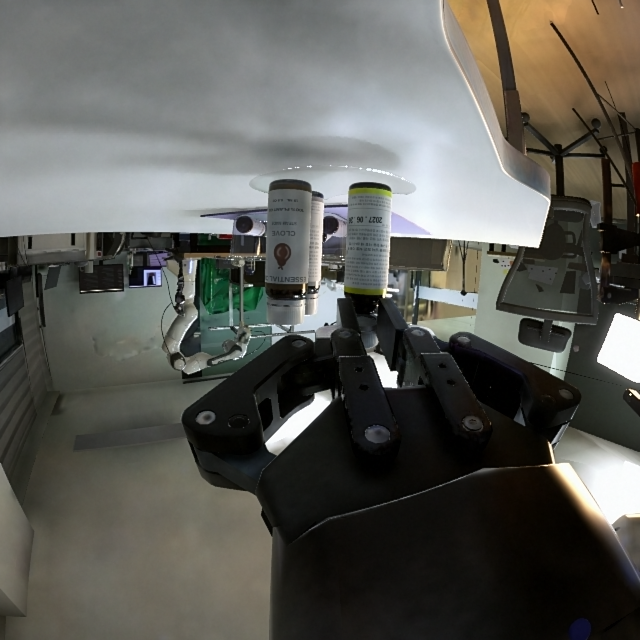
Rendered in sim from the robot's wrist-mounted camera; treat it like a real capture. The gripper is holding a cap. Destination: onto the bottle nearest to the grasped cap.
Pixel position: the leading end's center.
(361, 318)
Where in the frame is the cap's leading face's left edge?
(342, 317)
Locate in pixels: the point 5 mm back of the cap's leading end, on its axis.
(361, 326)
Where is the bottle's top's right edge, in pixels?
(378, 312)
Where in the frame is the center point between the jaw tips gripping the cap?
(363, 315)
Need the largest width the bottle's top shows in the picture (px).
29
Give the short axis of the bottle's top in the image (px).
5
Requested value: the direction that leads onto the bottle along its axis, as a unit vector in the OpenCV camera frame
[0.04, -0.98, -0.20]
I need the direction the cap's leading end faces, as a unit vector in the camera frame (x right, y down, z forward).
[0.01, -0.93, -0.38]
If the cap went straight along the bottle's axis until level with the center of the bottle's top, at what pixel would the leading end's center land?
(362, 311)
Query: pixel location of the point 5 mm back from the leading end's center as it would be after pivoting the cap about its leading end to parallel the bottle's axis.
(360, 327)
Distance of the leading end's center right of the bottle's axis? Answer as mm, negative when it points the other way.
-1.1
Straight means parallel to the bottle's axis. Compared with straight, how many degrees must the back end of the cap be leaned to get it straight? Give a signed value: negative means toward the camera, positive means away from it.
-11°
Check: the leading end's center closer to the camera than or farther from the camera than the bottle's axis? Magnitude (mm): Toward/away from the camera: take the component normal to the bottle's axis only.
Hard to tell from this view: probably between 13.0 mm closer and 1.0 mm farther. I'd look again from closer, or from another side.
